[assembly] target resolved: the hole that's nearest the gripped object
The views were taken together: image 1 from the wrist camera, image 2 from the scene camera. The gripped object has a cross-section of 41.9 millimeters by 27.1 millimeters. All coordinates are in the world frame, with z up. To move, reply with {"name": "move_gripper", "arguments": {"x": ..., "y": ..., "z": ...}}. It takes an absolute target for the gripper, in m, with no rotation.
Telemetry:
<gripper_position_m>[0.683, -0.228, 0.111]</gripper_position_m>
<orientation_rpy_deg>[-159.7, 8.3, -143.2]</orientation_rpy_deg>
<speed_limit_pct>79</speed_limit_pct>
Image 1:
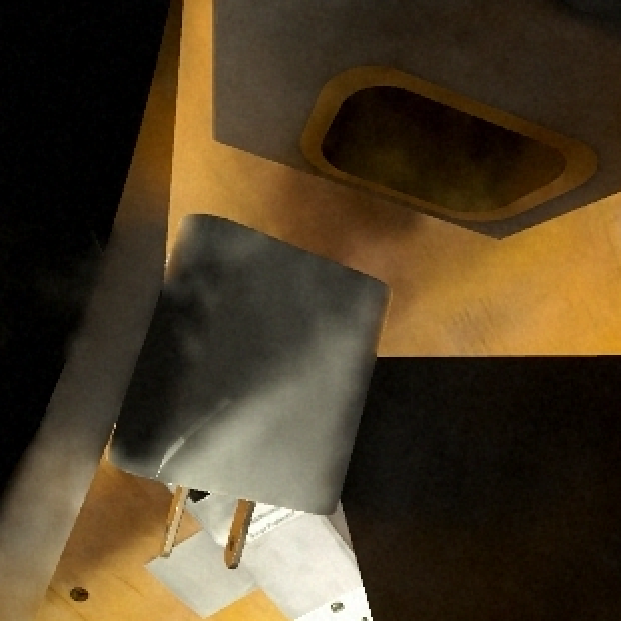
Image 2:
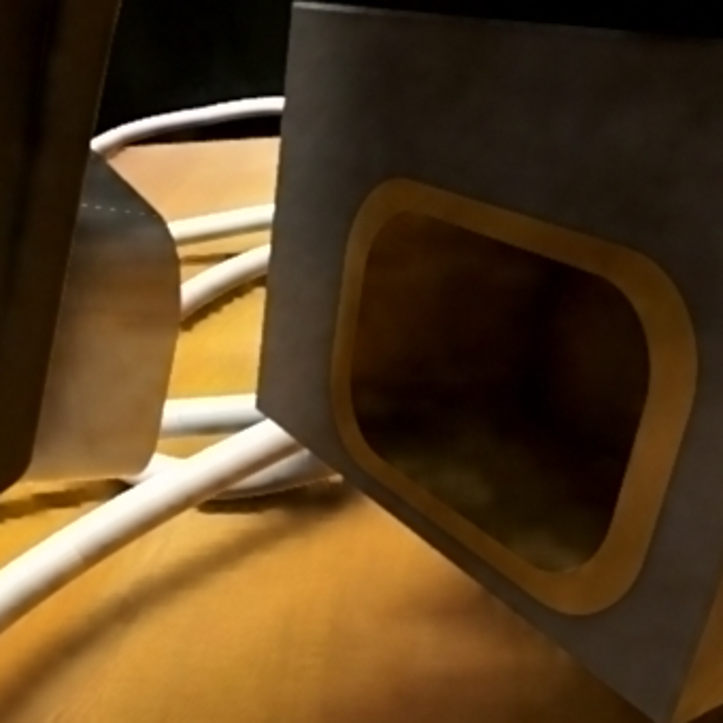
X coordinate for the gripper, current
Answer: 0.683
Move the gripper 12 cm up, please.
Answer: {"name": "move_gripper", "arguments": {"x": 0.683, "y": -0.228, "z": 0.231}}
